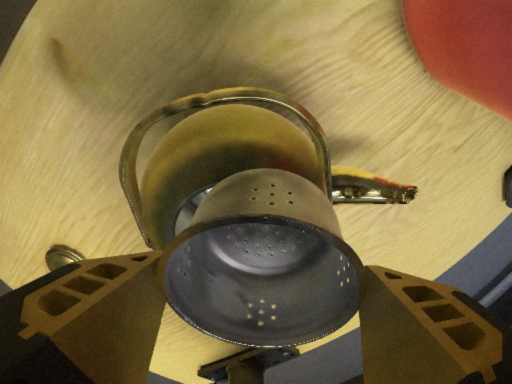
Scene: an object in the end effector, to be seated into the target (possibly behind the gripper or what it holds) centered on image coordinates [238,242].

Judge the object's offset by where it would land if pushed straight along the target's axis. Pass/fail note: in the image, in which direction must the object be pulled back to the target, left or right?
Left

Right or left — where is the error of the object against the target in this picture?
Right

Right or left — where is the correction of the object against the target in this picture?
Left

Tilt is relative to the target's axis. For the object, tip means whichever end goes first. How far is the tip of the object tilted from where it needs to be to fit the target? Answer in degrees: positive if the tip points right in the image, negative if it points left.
+9°

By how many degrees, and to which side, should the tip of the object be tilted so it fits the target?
9° to the left

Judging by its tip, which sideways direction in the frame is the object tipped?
Right

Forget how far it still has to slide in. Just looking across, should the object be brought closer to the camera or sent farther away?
farther away

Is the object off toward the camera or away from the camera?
toward the camera
